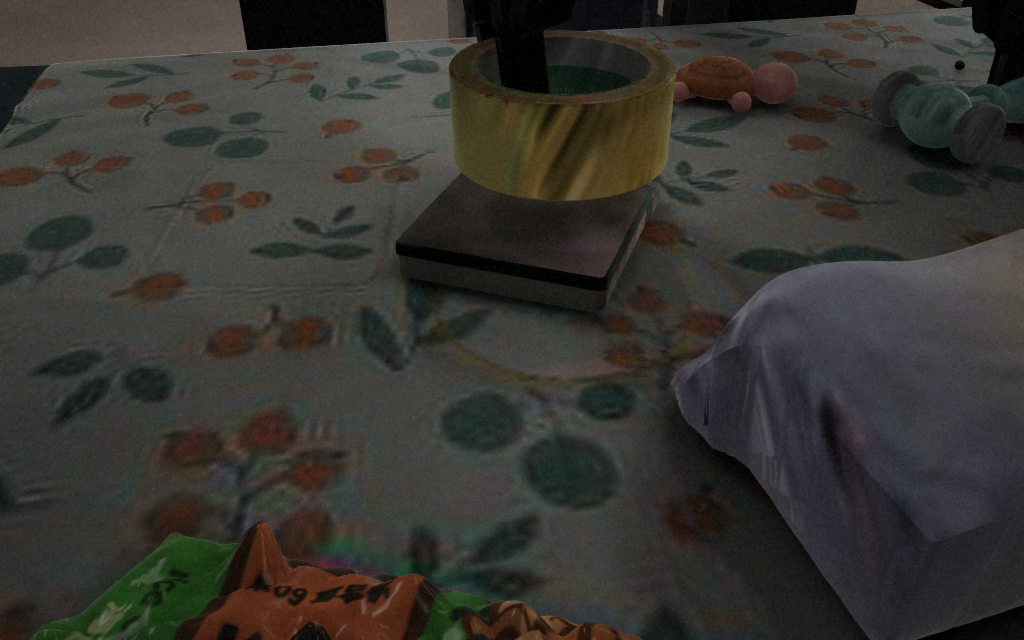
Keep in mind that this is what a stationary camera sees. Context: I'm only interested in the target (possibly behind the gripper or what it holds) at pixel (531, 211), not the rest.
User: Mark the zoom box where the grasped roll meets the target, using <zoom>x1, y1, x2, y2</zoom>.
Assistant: <zoom>350, 0, 930, 580</zoom>
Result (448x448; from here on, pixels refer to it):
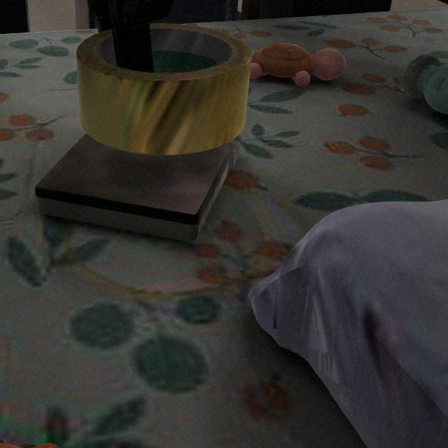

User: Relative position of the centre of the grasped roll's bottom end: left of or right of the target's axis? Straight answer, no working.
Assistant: Right

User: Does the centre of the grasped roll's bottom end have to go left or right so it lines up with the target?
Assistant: Left

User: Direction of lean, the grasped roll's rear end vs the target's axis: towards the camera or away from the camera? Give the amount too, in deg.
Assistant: 1 deg towards

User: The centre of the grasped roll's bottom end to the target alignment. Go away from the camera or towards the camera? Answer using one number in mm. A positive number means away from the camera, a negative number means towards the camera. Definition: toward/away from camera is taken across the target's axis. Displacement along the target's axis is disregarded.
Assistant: -15.5
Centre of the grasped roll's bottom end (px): [161, 118]
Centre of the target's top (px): [140, 163]
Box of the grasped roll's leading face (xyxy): [79, 87, 244, 155]
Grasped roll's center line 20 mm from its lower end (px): [162, 86]
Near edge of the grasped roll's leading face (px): [162, 155]
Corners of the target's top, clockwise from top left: [94, 121], [235, 142], [198, 216], [32, 187]
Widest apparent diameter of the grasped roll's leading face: 165 px
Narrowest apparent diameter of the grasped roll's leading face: 68 px
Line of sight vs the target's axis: 63 deg
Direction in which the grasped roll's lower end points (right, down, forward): [0.01, 0.82, 0.57]
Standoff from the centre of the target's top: 23.1 mm
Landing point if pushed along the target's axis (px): [160, 152]
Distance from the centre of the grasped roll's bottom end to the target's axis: 20.0 mm
